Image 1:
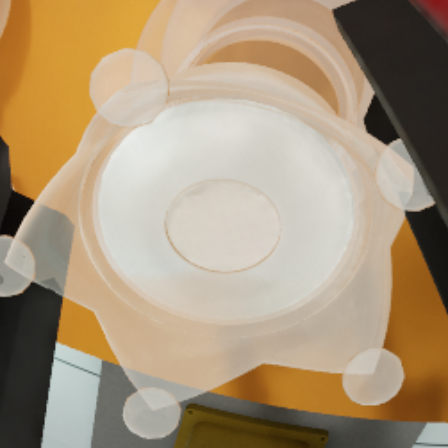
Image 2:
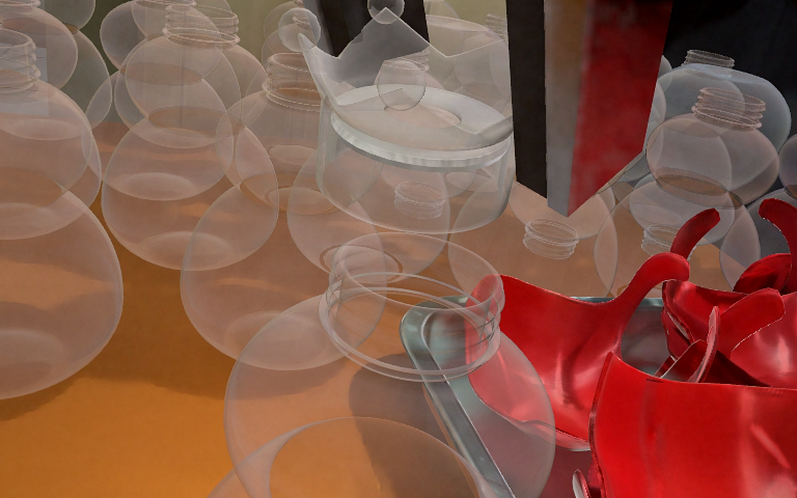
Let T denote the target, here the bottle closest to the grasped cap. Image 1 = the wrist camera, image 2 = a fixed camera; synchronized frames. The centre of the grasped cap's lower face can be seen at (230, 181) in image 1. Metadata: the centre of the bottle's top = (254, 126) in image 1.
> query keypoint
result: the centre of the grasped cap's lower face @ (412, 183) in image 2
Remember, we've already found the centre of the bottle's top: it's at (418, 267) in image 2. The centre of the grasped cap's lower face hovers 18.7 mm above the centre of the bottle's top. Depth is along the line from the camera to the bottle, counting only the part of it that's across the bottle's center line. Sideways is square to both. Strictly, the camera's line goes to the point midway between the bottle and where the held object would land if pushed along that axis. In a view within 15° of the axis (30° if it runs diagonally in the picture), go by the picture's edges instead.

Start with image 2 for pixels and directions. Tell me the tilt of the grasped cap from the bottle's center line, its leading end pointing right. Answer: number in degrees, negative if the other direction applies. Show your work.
Leading end at (412, 183)
30 mm back along its center line: (434, 34)
If it were straight, that would be at (441, 30)
The difference has a component of 5.4 px left
At about 5.54 px/mm, that's 5.4 / 5.54 = 1.0 mm
Its back end leans asin(1.0 / 30) = 2° that way, so its leading end points right
Answer: 2
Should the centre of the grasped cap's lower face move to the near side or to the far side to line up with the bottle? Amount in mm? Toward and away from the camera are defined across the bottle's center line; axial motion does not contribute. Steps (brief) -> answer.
Image 2: leading end at (412, 183), bottle at (418, 267)
Image 1: leading end at (230, 181), bottle at (254, 126)
Let g be the gap along the axis, d the offset away from image 2's camera, and s the offset to the right in image 2
s ≈ -4.6 mm
In image 2 it looks 16.2 mm out along the axis: 0.9 g + 0.44 d + 0.01 s = 16.2
In image 1 it looks 1.0 mm across the axis (right is positive): -1.0 d + 0.04 s = 1.0
Solving: g = 18.6 mm, d = -1.2 mm
Answer: 1.2 mm to the far side
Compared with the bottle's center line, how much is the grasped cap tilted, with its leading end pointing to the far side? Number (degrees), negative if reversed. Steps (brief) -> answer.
Leading end at (412, 183)
30 mm back along its center line: (434, 34)
If it were straight, that would be at (441, 30)
The difference has a component of 3.4 px to the near side
At about 0.84 px/mm, that's 3.4 / 0.84 = 4.0 mm
Its back end leans asin(4.0 / 30) = 8° that way, so its leading end points to the far side
Answer: 8
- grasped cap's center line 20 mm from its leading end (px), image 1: (218, 251)
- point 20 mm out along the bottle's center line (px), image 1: (237, 157)
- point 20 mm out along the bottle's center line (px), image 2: (436, 179)
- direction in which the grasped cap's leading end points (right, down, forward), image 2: [-0.12, 0.83, 0.54]
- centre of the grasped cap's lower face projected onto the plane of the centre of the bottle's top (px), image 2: (397, 265)
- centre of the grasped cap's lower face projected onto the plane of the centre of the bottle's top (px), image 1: (247, 149)
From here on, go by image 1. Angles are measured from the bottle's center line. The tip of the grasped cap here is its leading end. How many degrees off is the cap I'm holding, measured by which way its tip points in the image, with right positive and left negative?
-8°
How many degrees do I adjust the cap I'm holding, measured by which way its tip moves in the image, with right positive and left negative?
8°
